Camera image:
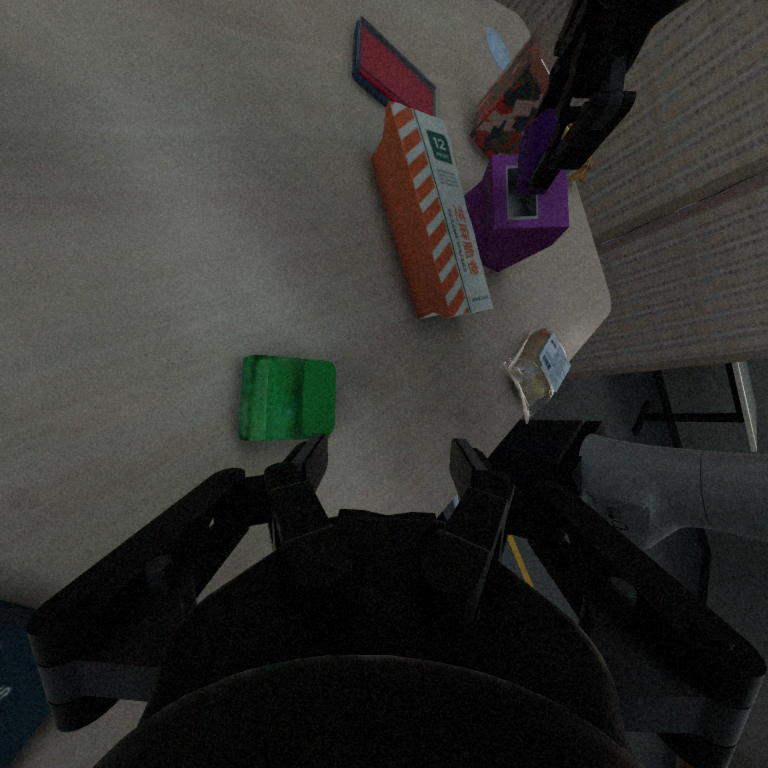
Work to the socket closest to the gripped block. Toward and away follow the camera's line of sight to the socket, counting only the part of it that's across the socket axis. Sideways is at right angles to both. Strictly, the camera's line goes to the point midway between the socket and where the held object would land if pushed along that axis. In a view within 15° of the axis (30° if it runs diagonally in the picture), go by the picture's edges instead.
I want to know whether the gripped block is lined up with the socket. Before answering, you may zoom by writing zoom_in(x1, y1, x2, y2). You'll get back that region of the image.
zoom_in(440, 110, 590, 260)
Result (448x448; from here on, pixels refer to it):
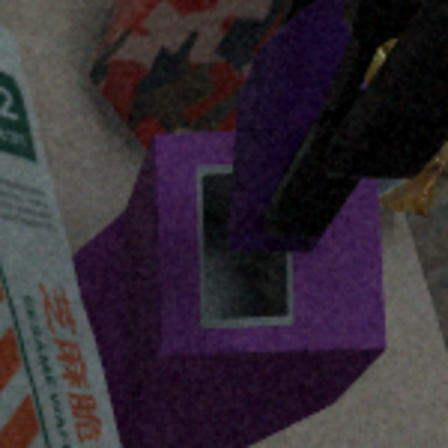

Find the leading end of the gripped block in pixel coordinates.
(273, 177)

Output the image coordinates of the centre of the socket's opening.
(245, 244)

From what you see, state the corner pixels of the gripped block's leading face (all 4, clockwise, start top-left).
(235, 101), (321, 101), (312, 255), (226, 253)

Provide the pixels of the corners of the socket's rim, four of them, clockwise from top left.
(201, 174), (283, 170), (289, 316), (206, 319)

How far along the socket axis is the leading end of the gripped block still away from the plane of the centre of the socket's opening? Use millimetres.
34 mm

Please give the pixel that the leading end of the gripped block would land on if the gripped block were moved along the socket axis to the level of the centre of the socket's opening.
(233, 249)

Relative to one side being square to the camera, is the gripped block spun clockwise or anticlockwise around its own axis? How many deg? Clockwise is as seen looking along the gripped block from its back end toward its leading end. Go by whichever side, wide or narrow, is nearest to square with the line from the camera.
22 deg anticlockwise

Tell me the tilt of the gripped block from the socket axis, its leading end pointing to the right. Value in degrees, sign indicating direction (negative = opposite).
2

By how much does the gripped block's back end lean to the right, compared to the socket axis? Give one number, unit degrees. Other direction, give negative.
-2

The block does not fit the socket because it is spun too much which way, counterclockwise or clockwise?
clockwise
